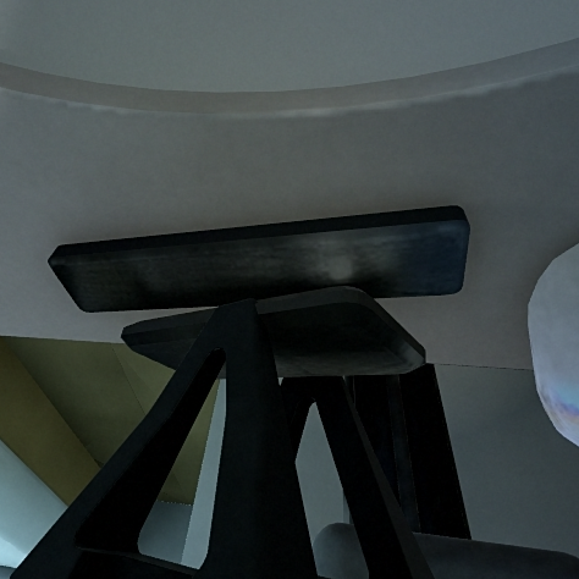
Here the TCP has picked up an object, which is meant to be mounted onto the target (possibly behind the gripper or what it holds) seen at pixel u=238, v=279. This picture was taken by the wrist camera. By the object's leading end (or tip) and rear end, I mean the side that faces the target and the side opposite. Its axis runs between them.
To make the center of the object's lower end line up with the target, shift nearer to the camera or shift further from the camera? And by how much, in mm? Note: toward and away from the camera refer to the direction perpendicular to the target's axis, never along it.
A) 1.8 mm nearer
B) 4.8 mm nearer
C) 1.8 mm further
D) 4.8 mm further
B

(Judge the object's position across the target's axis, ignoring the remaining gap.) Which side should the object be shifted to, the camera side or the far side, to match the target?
The camera side, 4.8 mm.

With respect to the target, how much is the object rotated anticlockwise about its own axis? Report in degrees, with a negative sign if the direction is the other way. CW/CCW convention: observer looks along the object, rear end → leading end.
23

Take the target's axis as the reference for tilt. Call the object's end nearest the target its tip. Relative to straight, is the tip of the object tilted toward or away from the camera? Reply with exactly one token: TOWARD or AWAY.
TOWARD

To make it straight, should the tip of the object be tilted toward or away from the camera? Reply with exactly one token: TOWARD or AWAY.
AWAY

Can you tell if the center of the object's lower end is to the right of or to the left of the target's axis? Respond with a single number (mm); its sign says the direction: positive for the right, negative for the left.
9.1

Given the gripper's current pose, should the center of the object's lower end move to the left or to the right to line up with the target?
Left
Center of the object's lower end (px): (256, 330)
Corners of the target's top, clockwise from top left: (43, 263), (470, 225), (460, 297), (81, 315)
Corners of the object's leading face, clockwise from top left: (125, 321), (358, 278), (423, 343), (201, 359)
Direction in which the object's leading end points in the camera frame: [0.19, -0.85, 0.50]
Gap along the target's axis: 16.3 mm
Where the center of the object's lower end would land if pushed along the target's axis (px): (262, 293)
